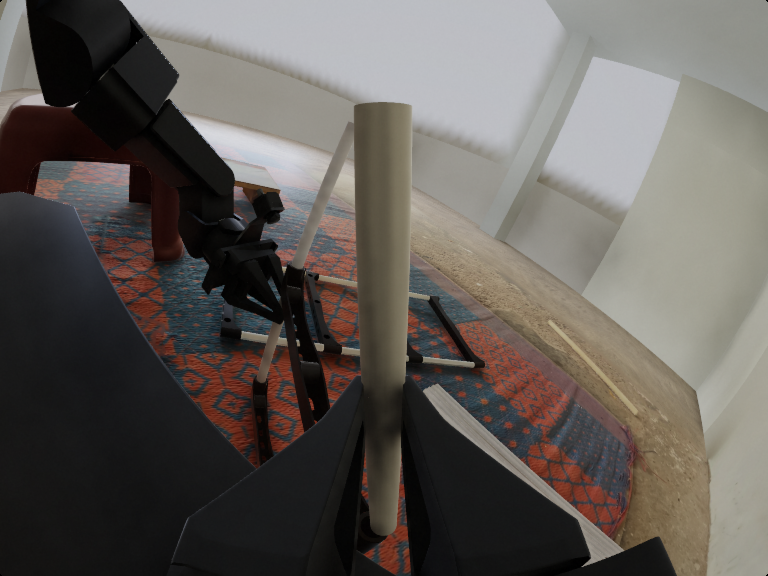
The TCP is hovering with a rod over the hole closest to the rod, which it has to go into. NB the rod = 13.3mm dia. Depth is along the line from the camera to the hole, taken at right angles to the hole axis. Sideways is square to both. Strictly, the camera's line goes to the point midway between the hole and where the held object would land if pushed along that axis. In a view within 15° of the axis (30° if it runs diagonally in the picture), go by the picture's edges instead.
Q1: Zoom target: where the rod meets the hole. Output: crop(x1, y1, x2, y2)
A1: crop(340, 436, 480, 576)
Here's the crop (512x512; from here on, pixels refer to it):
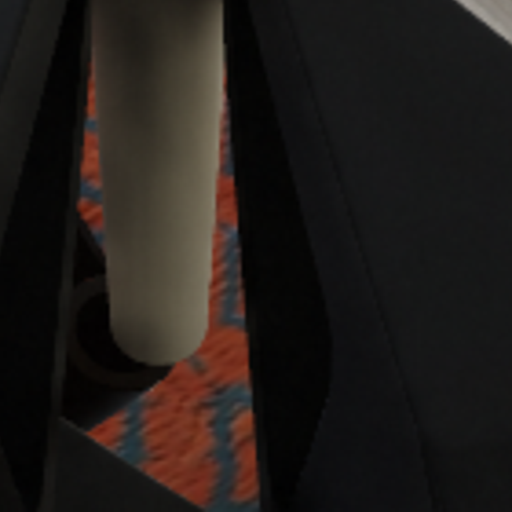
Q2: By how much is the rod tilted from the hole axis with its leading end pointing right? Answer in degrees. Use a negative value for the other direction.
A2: +18
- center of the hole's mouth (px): (119, 332)
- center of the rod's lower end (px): (159, 324)
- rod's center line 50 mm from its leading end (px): (158, 138)
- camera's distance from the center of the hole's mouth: 18.8 cm
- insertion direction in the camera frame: [-0.40, 0.83, 0.38]
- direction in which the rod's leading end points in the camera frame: [0.00, 0.92, 0.40]
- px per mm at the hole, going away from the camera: 5.7
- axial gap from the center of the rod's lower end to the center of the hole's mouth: 6.4 mm
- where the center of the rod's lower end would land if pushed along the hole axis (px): (140, 340)
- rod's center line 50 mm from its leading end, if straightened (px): (338, 159)
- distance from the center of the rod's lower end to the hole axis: 3.4 mm
